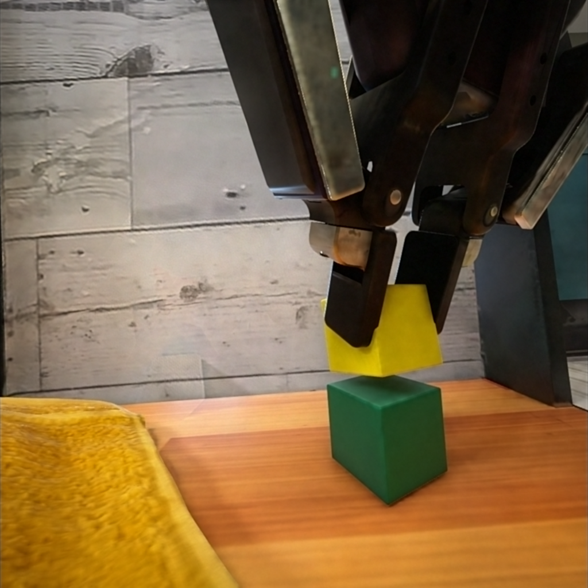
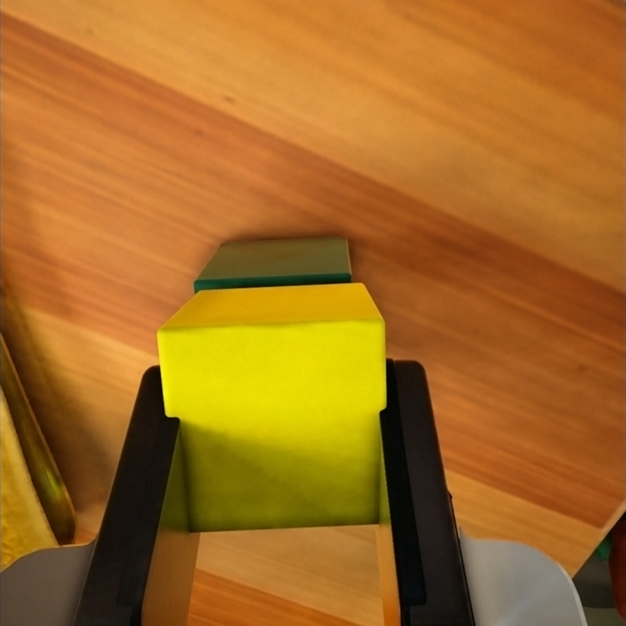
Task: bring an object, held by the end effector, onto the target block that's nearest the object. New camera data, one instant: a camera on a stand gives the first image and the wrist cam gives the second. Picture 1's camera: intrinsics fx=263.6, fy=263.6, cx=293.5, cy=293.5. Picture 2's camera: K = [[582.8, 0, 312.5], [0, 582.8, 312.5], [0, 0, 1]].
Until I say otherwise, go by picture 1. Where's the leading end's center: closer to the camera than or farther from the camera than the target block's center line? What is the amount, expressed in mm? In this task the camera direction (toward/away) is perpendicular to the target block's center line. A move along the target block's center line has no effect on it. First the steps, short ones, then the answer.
Picture 1: leading end at (383, 368), target block at (380, 385)
Picture 2: leading end at (285, 365), target block at (277, 350)
Let g be the gap along the axis, d the offset away from picture 1's camera, and s the offset to the right in picture 1
s ≈ 1.6 mm
In picture 1 it looks 6.1 mm out along the axis: 0.95 g + 0.31 d = 6.1
In picture 2 it looks 2.3 mm out along the axis: 0.43 g - 0.79 d + 0.45 s = 2.3
Solving: g = 6.0 mm, d = 1.3 mm
So: farther, 1.3 mm

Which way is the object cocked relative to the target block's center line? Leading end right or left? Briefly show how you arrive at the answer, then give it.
Leading end at (383, 368)
10 mm back along its center line: (378, 341)
If it were straight, that would be at (381, 341)
The difference has a component of 2.1 px left
At about 2.76 px/mm, that's 2.1 / 2.76 = 0.8 mm
Its tail end leans asin(0.8 / 10) = 5° that way, so its leading end points right
So: right

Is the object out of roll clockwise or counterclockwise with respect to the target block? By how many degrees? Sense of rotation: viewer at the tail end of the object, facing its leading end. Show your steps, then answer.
Across its leading end, its midline runs from (352, 374) to (410, 363)
Matched to the target block, that would run from (352, 374) to (410, 363)
So it's rolled about 0°
So: 0°

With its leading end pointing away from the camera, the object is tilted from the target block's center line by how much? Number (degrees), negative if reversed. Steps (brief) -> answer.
Leading end at (383, 368)
10 mm back along its center line: (378, 341)
If it were straight, that would be at (381, 341)
The difference has a component of 0.6 px farther from the camera
At about 0.46 px/mm, that's 0.6 / 0.46 = 1.3 mm
Its tail end leans asin(1.3 / 10) = 7° that way, so its leading end points closer to the camera
So: -7
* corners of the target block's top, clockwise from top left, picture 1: (325, 383), (379, 369), (442, 387), (380, 408)
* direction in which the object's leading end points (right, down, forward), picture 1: [0.10, 0.98, -0.17]
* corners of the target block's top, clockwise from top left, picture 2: (191, 280), (352, 273), (357, 415), (210, 420)
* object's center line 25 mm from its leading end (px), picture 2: (278, 419)
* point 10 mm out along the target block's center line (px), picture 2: (272, 374)
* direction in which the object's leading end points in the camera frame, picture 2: [-0.01, -0.21, 0.98]
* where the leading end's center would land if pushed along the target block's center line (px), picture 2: (287, 351)
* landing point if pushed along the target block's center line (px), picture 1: (384, 384)

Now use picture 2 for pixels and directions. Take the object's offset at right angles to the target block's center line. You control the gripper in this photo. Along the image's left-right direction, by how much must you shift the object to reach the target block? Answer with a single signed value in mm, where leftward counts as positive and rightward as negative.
+1.9 mm

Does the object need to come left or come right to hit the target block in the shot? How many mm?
Left, 1.9 mm
